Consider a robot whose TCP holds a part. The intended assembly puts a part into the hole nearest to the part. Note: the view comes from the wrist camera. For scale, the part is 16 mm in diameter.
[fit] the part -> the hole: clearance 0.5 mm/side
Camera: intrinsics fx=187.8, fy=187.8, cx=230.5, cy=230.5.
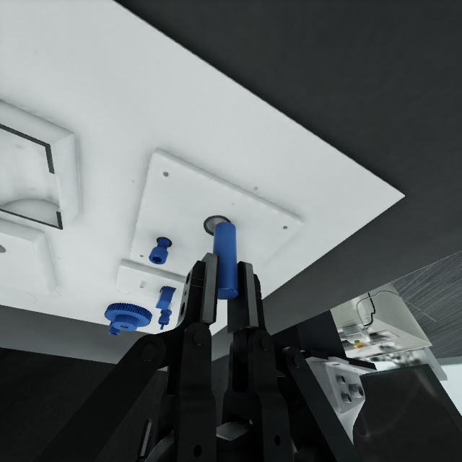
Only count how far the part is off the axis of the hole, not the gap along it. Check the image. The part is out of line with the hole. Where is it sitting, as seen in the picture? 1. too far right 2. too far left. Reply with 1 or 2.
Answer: 1
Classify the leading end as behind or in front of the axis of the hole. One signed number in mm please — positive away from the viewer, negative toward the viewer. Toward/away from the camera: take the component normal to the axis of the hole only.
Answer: -2.0
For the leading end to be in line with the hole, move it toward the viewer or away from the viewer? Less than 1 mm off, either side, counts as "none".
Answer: Away
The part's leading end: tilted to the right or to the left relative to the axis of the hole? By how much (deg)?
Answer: Left, 3°
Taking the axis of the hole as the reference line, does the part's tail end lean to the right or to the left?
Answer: Right
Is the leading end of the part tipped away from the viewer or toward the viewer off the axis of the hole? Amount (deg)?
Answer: Toward, 5°
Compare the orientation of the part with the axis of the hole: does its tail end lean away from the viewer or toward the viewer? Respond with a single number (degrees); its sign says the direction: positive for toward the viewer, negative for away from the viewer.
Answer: -5
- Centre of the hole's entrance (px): (217, 226)
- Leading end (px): (225, 228)
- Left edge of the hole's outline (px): (206, 225)
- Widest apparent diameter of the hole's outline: 23 px
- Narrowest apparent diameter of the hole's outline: 17 px
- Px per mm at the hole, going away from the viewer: 1.0
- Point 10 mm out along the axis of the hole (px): (216, 235)
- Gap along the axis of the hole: 3.8 mm
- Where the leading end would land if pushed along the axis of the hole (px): (225, 225)
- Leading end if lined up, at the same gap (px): (217, 229)
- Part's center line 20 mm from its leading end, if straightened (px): (223, 249)
